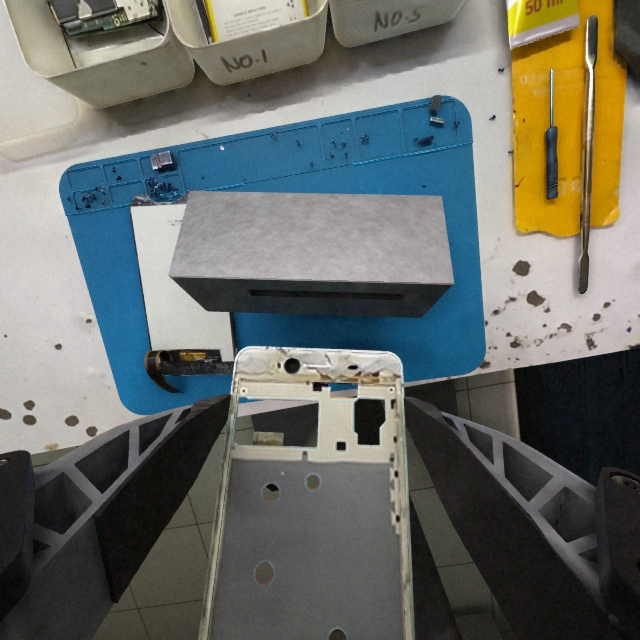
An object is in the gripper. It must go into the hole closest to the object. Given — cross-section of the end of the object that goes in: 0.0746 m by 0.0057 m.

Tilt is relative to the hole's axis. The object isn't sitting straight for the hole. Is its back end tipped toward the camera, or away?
Away

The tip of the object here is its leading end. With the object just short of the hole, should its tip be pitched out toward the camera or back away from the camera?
Back away from the camera

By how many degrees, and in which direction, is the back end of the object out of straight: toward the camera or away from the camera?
3°, away from the camera

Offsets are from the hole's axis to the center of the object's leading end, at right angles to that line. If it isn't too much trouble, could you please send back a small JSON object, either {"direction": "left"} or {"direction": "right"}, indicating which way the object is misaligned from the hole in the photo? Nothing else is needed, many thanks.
{"direction": "left"}
